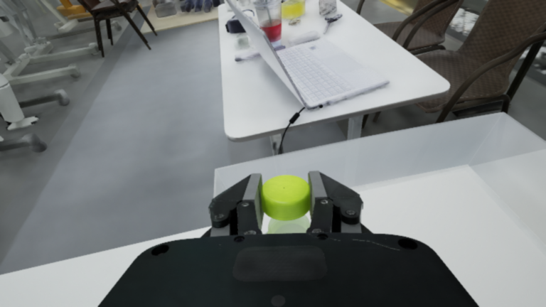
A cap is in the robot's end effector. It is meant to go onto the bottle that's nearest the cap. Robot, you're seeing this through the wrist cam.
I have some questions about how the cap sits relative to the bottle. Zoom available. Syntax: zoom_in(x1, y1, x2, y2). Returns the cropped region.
zoom_in(230, 150, 350, 270)
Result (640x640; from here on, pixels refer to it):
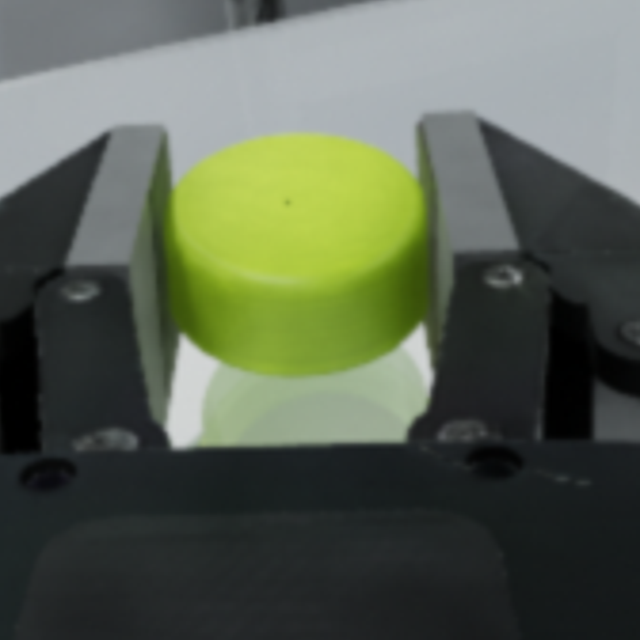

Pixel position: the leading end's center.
x=299, y=287

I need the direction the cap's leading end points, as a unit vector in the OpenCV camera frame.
[0.07, 0.88, 0.47]

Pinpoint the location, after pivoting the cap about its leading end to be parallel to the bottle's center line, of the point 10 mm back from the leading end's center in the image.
x=290, y=233

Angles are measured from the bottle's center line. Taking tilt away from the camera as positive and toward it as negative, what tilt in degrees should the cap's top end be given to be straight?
-15°

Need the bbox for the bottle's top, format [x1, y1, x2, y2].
[204, 312, 429, 516]

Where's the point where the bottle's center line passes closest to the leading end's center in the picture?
x=308, y=371

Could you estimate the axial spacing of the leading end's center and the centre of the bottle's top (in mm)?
8 mm

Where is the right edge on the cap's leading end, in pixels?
x=430, y=274

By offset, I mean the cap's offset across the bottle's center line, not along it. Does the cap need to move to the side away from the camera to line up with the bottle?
No

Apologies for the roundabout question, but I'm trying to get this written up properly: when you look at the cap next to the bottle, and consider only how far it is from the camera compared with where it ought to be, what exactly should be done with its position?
Move it closer to the camera

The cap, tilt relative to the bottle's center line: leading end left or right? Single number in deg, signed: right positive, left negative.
-5

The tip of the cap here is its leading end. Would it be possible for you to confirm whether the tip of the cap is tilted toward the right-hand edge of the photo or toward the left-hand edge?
It is tilted toward the left-hand edge.

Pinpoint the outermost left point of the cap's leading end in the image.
x=168, y=299

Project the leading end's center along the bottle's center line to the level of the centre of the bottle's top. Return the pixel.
x=305, y=325
